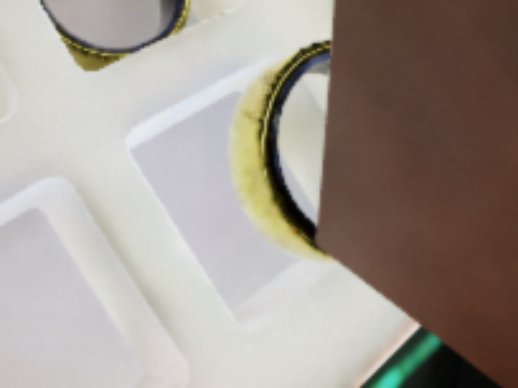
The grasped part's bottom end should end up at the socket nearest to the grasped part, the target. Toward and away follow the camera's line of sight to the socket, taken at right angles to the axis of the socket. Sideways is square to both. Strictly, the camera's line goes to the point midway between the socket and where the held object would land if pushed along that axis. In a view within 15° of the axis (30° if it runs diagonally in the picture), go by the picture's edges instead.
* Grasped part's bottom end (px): (319, 157)
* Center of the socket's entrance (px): (266, 182)
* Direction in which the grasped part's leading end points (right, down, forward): [-0.50, 0.07, 0.86]
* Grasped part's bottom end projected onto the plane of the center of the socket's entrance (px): (266, 182)

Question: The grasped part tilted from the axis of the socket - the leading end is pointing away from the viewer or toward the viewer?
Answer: Away

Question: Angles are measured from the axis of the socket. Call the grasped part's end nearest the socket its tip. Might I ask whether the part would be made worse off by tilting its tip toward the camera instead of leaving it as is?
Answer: No

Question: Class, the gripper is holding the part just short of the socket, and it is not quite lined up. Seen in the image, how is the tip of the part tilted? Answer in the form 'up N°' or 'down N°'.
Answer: up 7°

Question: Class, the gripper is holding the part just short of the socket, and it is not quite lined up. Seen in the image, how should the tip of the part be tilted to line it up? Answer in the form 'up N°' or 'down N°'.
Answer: down 7°
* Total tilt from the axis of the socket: 8 degrees
